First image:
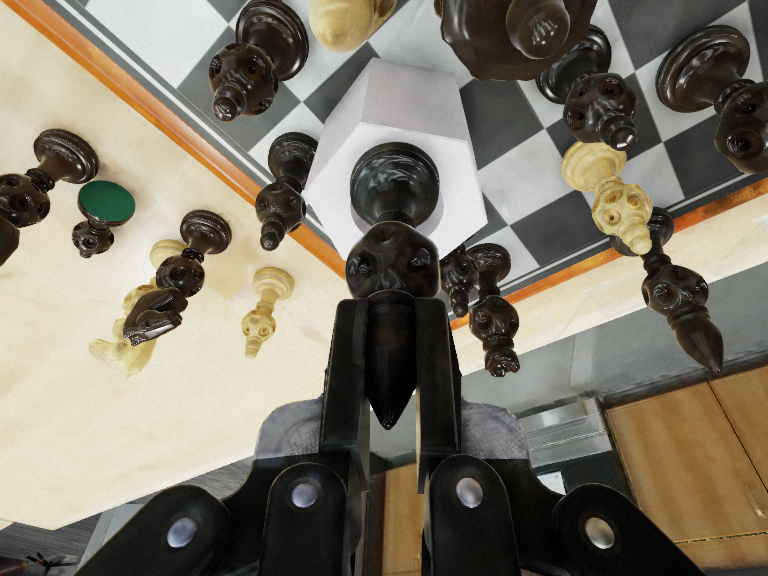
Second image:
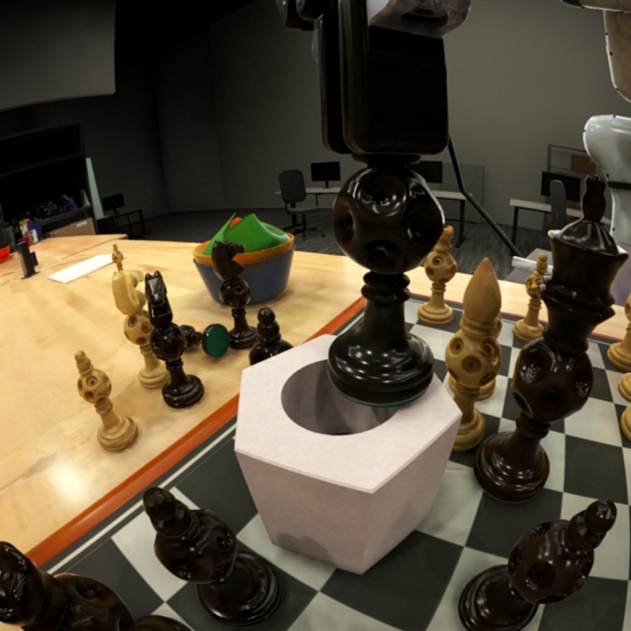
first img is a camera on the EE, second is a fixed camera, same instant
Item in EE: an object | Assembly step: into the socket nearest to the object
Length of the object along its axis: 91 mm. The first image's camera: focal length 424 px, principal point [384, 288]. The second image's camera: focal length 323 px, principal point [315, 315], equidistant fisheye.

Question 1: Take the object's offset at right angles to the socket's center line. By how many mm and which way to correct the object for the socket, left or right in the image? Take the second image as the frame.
11 mm left
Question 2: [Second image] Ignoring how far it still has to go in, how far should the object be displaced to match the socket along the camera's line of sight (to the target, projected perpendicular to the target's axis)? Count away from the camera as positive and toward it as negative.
-6 mm
